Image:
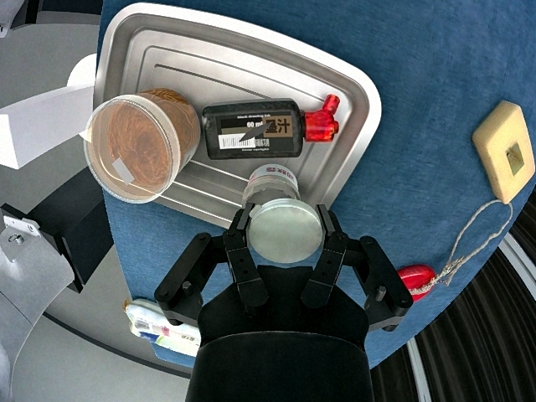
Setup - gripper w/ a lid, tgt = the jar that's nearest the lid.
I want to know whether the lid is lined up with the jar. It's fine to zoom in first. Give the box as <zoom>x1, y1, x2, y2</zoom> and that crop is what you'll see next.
<zoom>210, 140, 380, 310</zoom>
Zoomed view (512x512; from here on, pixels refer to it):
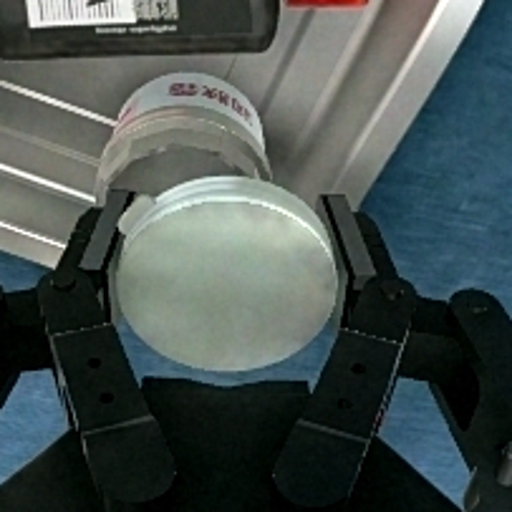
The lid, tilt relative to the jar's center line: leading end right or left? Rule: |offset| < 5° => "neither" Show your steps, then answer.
Leading end at [227, 267]
10 mm back along its center line: [226, 292]
If it were straight, that would be at [226, 293]
The difference has a component of 0.2 px left
At about 4.24 px/mm, that's 0.2 / 4.24 = 0.0 mm
Its rear end leans asin(0.0 / 10) = 0° that way
=> neither
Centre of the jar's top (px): [180, 220]
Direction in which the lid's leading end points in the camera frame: [0.07, -0.50, 0.86]
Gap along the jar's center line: 17.9 mm
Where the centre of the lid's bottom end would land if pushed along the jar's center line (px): [227, 225]
